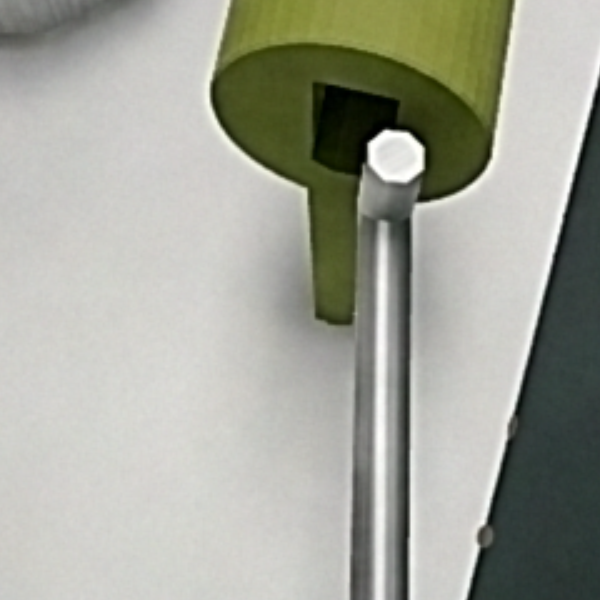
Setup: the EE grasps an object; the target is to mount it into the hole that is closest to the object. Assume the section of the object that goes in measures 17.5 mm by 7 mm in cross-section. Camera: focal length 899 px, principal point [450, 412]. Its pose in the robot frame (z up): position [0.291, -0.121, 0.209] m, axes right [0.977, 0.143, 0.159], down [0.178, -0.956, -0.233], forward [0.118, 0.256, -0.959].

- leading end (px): [389, 165]
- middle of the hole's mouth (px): [352, 135]
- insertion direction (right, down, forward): [0.14, -0.96, 0.26]
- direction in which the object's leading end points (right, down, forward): [0.00, -0.97, 0.24]
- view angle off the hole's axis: 59°
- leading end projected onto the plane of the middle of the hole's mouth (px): [396, 127]
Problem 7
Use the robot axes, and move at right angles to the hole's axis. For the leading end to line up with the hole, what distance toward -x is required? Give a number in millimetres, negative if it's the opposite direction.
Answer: 5.6
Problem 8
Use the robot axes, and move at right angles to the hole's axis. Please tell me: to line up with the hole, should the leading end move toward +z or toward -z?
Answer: -z
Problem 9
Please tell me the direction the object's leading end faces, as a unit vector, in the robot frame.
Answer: [-0.15, 0.99, 0.00]
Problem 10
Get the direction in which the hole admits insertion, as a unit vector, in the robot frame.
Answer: [0.00, 1.00, 0.00]
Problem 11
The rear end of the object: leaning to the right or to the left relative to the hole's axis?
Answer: right
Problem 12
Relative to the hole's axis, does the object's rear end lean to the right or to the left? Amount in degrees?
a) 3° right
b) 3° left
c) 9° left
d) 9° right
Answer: d
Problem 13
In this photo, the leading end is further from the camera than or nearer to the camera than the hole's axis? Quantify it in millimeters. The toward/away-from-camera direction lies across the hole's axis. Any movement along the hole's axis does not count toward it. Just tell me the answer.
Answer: nearer, 4.6 mm
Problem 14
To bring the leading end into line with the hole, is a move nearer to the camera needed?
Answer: no
